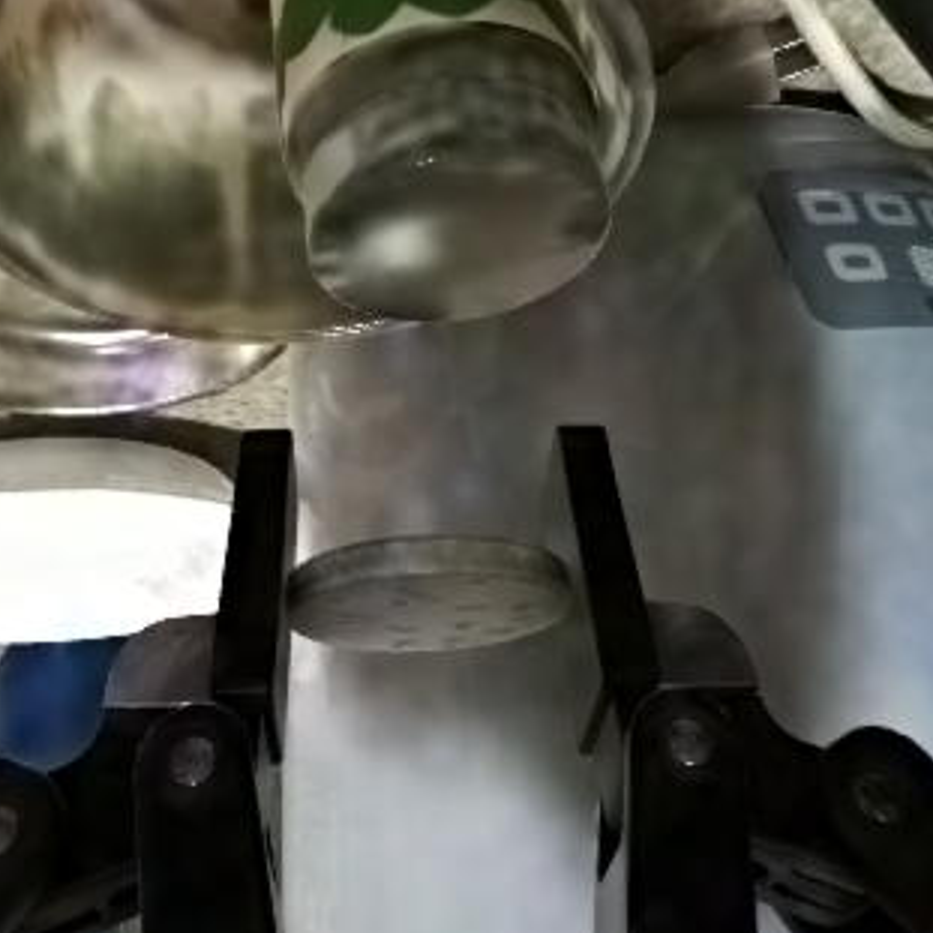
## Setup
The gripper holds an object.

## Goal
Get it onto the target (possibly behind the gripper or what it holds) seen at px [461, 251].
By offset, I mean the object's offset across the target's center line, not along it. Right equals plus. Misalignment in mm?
-11.3 mm
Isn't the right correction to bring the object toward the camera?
Yes
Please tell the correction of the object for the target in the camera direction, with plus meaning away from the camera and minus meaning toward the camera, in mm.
-27.2 mm
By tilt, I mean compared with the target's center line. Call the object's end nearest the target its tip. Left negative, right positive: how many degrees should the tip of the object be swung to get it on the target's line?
-4.5°
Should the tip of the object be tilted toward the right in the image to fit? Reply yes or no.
no
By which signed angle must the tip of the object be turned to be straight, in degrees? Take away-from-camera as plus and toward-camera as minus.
-2.6°
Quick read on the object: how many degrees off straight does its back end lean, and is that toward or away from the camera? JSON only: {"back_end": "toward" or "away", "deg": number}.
{"back_end": "toward", "deg": 2.6}
